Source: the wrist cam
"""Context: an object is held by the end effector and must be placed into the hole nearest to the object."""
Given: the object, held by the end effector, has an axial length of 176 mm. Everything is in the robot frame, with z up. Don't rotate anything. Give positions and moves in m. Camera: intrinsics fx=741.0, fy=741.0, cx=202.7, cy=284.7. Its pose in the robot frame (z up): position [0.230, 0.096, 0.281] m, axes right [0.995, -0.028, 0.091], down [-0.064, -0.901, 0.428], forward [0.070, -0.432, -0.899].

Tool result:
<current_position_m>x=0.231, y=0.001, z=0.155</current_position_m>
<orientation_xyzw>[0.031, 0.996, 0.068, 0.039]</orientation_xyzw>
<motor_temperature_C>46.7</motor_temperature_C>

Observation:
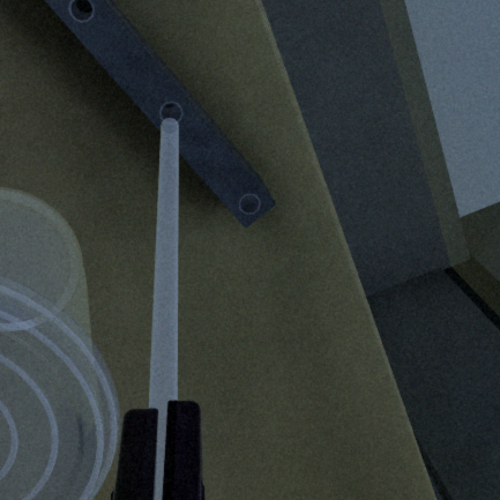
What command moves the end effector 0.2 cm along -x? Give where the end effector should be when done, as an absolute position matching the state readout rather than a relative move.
x=0.229, y=0.001, z=0.155
